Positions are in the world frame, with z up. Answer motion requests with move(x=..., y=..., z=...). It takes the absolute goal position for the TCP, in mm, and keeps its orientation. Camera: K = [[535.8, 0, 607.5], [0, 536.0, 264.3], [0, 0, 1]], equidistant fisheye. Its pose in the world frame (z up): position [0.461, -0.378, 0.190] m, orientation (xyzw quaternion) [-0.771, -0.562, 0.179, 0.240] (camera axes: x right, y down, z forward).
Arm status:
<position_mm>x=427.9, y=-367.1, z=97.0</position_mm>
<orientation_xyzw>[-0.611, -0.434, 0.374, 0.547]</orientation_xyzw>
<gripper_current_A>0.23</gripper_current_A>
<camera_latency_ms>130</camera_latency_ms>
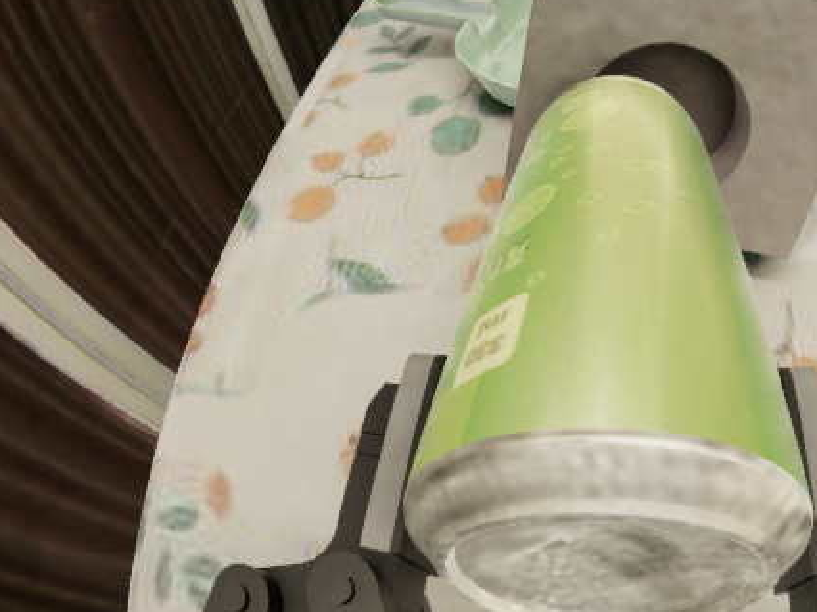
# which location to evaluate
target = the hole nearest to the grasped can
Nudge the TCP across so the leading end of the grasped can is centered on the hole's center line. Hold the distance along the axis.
move(x=430.8, y=-349.9, z=104.0)

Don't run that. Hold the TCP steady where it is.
move(x=427.9, y=-367.1, z=97.0)
